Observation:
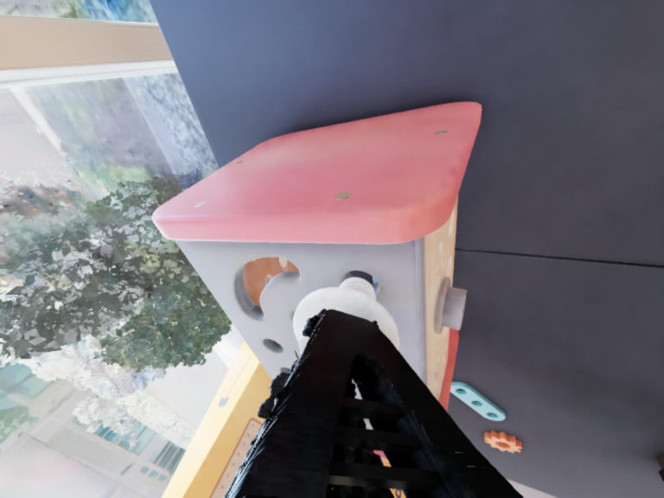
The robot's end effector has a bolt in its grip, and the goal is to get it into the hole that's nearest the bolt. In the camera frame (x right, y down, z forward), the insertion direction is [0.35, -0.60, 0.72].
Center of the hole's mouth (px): [360, 285]
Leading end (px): [358, 290]
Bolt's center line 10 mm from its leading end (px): [352, 305]
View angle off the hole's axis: 48°
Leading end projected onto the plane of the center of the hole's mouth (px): [360, 284]
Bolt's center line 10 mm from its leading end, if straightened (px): [350, 309]

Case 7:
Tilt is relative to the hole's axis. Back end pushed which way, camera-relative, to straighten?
Away from the camera.
